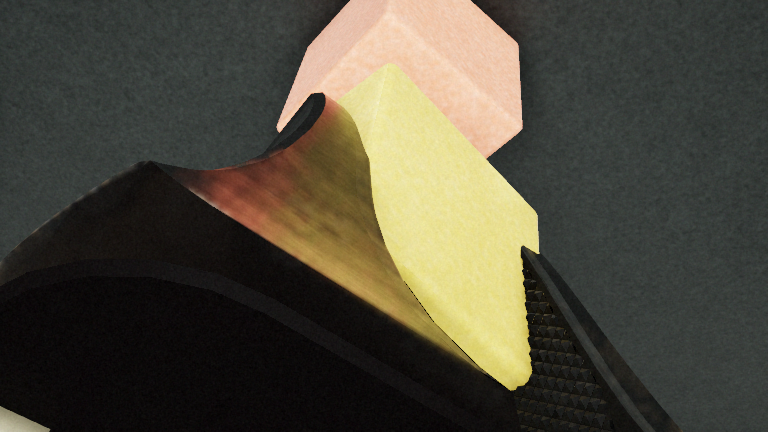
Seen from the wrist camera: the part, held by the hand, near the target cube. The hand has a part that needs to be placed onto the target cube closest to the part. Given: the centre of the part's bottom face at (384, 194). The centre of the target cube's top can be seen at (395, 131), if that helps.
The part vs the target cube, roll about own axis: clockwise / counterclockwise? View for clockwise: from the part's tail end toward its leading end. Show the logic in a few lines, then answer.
Across its leading end, its midline runs from (305, 120) to (453, 259)
Matched to the target cube, that would run from (296, 128) to (462, 253)
So it's rolled about 7° clockwise
Final answer: Clockwise

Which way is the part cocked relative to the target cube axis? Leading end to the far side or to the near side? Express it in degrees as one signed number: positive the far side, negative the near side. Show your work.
If it were straight, the part would be seen about 38° from end-on
It's seen about 39° from end-on
Its tail end leans 39 - 38 = 1° to the far side, so its leading end points to the near side
Final answer: -1

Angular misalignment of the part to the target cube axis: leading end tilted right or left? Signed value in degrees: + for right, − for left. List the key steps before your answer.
Leading end at (384, 194)
10 mm back along its center line: (375, 236)
If it were straight, that would be at (376, 235)
The difference has a component of 0.3 px left
At about 6.82 px/mm, that's 0.3 / 6.82 = 0.0 mm
Its tail end leans asin(0.0 / 10) = 0° that way
Final answer: 0

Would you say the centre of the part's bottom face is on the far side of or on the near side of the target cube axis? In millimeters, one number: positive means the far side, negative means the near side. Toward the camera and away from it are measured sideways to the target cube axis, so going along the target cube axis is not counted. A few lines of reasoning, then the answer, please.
Leading end at (384, 194), target cube at (395, 131)
Gap along the axis ≈ 29.1 mm
Pushed straight on, it lands at (402, 98)
Its miss has a component of 33.2 px to the near side
Scale that way ≈ 4.51 px/mm
Offset = 33.2 / 4.51 = 7.4 mm
Final answer: -7.4

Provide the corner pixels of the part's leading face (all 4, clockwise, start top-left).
(231, 176), (392, 54), (540, 212), (377, 300)

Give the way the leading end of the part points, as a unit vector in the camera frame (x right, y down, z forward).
[0.12, -0.64, 0.76]
